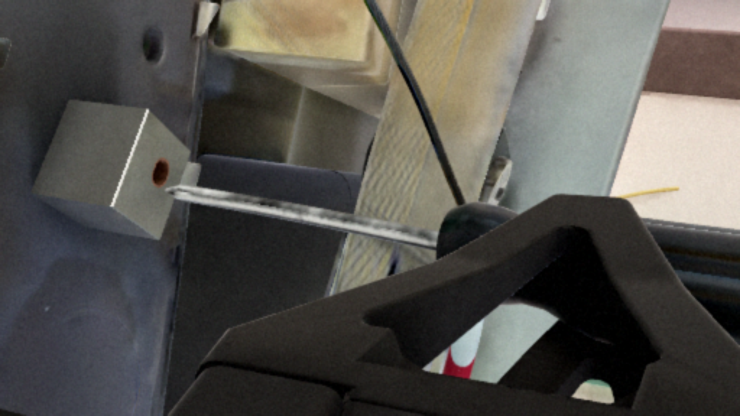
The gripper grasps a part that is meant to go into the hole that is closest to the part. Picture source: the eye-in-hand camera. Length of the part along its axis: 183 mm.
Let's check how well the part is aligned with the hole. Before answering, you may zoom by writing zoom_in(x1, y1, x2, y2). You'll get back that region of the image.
zoom_in(80, 100, 260, 280)
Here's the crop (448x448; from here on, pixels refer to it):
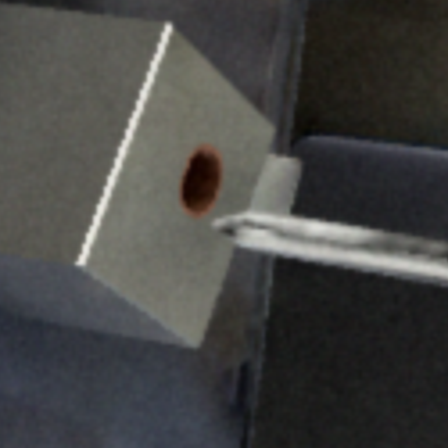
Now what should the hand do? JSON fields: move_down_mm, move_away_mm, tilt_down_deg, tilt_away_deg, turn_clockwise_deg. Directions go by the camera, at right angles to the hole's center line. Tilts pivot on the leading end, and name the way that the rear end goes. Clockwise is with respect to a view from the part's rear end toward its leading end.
{"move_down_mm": -4.4, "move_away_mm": 0.6, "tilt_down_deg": 0, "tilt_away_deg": 15, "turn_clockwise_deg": 0}
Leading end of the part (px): (214, 223)
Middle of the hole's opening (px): (201, 181)
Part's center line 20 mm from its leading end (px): (348, 245)
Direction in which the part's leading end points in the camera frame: [-0.84, -0.13, 0.53]
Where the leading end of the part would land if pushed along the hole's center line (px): (192, 220)
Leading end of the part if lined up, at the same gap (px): (224, 184)
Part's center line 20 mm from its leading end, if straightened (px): (376, 249)
